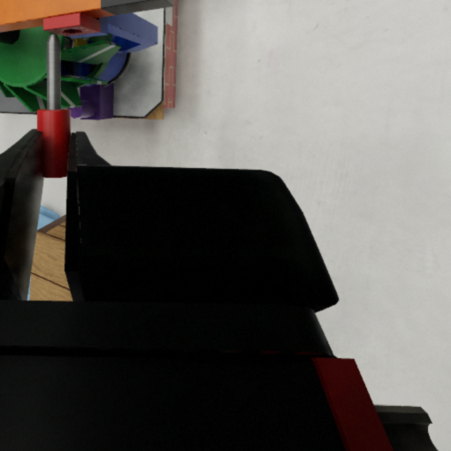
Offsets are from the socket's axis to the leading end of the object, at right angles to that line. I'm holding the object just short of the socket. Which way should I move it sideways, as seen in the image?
Right.
